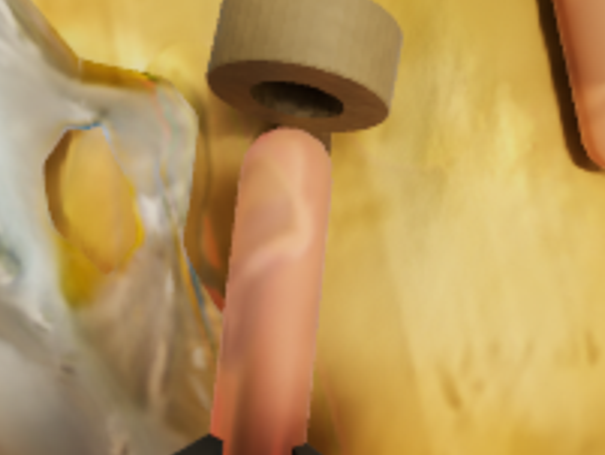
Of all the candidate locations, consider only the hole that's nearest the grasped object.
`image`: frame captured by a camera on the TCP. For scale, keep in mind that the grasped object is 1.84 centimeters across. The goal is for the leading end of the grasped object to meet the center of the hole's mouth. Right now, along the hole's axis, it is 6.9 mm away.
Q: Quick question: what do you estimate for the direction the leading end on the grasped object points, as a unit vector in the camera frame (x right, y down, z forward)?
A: [0.11, -0.99, 0.10]
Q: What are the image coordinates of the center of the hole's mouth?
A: [296, 101]
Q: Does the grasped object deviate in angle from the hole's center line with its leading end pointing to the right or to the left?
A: left
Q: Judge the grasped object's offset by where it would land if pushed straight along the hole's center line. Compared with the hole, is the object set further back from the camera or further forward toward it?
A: Further forward
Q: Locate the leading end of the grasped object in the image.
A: [292, 128]
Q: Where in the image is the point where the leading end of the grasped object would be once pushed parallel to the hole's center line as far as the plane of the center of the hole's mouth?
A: [298, 96]
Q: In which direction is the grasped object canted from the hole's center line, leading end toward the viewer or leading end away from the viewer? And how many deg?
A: 0.9° toward
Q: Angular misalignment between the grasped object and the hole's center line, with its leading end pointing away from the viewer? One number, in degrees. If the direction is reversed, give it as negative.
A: -0.9
